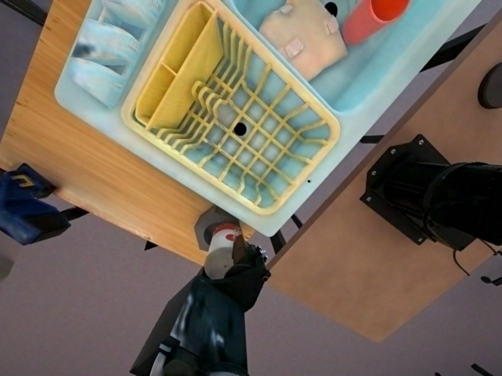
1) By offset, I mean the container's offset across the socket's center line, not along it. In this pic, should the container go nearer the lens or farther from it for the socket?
Farther

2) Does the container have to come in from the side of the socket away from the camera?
No

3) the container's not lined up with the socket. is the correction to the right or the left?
to the left

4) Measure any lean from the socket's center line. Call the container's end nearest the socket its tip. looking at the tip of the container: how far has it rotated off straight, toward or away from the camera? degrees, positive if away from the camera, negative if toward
+4°
